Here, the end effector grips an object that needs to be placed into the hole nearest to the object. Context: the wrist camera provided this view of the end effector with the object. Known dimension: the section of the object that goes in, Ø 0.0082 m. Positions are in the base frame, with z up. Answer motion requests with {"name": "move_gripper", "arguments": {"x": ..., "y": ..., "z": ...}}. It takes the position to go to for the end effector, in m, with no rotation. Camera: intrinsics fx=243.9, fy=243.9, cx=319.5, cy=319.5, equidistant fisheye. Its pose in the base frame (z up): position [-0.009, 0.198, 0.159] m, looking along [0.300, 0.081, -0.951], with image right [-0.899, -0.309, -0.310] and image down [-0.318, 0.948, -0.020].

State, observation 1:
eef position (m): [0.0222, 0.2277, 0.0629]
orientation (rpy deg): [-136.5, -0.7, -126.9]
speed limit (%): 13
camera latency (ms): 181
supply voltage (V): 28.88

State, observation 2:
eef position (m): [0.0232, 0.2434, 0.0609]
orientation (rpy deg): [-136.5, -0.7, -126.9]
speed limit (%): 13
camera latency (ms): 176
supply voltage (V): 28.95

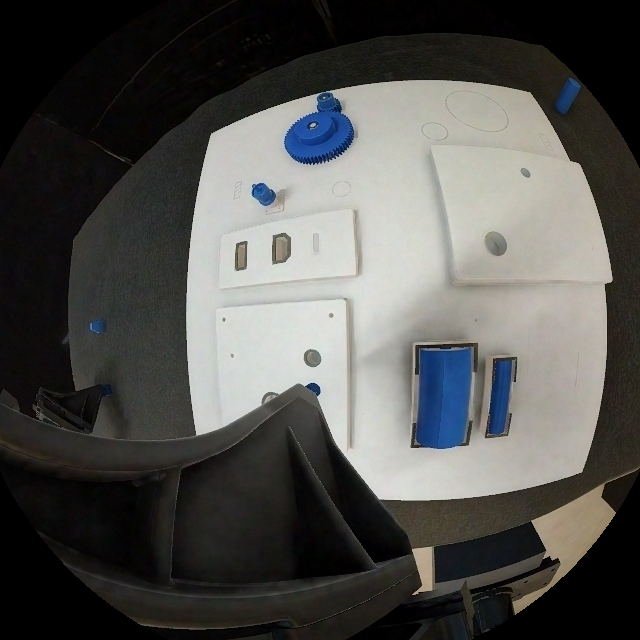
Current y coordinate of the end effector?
0.2434

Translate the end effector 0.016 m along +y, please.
{"name": "move_gripper", "arguments": {"x": 0.0232, "y": 0.2594, "z": 0.0609}}
